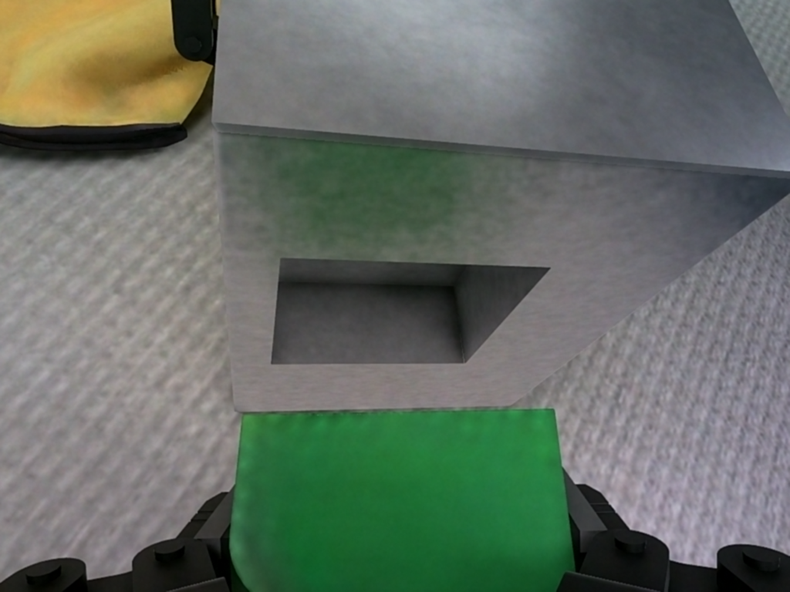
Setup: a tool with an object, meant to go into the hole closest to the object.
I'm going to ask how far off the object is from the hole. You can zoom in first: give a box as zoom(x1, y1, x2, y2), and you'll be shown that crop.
zoom(200, 102, 690, 592)
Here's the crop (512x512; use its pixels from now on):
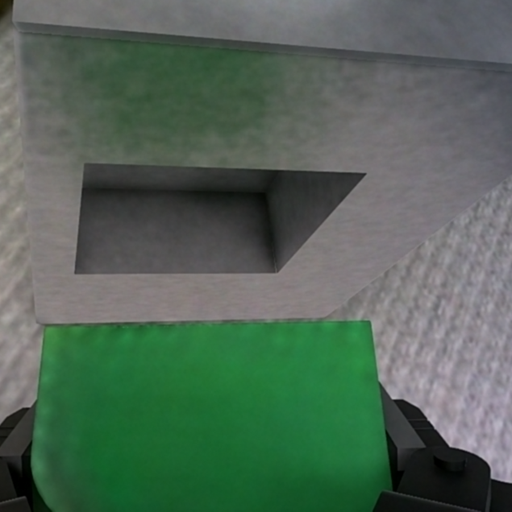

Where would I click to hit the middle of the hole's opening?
(202, 230)

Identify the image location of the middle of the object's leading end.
(211, 357)

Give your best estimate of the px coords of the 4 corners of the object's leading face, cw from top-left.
(43, 326), (371, 319), (325, 378), (105, 382)

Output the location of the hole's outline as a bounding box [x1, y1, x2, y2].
[74, 162, 367, 274]

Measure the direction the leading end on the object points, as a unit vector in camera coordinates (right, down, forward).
[-0.01, -0.90, 0.43]

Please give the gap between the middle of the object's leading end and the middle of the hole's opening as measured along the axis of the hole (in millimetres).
33

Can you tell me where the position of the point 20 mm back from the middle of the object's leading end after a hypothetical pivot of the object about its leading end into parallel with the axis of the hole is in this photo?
(219, 447)

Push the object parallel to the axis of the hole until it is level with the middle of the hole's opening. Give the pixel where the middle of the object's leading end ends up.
(199, 231)

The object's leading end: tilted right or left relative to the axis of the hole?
right

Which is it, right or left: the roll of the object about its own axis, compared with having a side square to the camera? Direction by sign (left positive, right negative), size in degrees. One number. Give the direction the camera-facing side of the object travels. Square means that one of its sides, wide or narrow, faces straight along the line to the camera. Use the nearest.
2

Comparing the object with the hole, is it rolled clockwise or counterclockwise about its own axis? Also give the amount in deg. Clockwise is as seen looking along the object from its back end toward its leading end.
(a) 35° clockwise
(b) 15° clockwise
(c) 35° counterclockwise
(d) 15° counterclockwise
d

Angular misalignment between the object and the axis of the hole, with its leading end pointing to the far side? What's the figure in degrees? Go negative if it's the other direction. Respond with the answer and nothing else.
-1
